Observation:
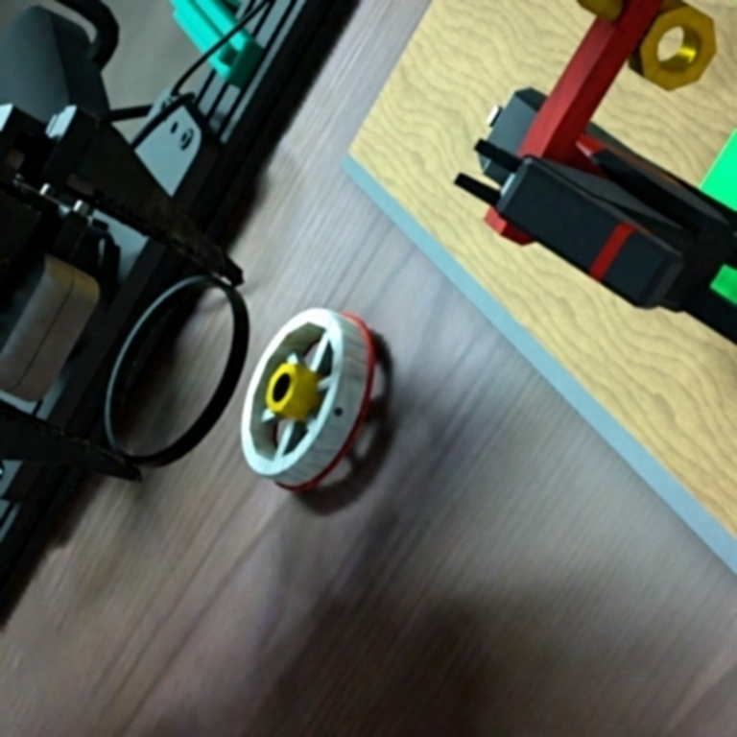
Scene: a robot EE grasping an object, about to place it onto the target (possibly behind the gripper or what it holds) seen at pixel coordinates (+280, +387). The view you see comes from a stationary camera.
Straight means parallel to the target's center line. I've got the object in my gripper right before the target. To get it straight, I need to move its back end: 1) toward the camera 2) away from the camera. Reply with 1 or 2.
2
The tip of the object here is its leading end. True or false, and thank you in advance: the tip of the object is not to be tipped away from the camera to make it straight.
True
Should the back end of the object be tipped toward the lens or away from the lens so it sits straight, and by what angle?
Away from the lens, 6.4°
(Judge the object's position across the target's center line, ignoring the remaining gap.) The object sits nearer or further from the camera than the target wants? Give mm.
Nearer, 2 mm.
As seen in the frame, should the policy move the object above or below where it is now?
Above
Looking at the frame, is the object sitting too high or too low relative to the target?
Too low
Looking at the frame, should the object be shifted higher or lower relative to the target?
Higher
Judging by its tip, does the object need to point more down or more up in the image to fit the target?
up
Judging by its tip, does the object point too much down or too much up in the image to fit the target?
down
